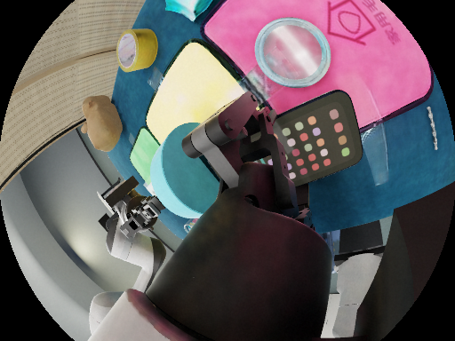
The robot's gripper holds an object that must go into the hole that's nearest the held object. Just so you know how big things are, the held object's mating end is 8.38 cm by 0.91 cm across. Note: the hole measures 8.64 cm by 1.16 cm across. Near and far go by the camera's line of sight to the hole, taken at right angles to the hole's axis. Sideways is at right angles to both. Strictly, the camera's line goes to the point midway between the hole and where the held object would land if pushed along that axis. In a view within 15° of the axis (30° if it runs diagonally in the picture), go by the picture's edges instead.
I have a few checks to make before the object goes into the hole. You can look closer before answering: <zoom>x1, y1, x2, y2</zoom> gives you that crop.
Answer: <zoom>140, 30, 400, 290</zoom>
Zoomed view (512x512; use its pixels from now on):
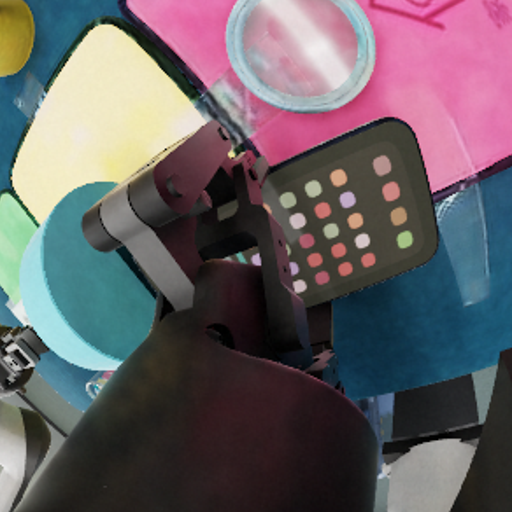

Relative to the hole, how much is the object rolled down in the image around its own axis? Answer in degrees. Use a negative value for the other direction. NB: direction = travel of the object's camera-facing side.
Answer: 0.9

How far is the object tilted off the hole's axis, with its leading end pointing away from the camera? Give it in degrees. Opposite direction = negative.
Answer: -13.8

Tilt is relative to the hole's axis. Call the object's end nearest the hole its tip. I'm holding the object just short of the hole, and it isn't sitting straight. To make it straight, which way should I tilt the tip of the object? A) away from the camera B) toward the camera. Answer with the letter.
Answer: A
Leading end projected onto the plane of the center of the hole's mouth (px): [150, 300]
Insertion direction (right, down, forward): [-0.65, 0.32, 0.69]
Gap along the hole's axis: 12.0 mm
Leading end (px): [161, 295]
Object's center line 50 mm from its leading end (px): [229, 268]
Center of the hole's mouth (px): [135, 265]
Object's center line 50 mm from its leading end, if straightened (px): [220, 270]
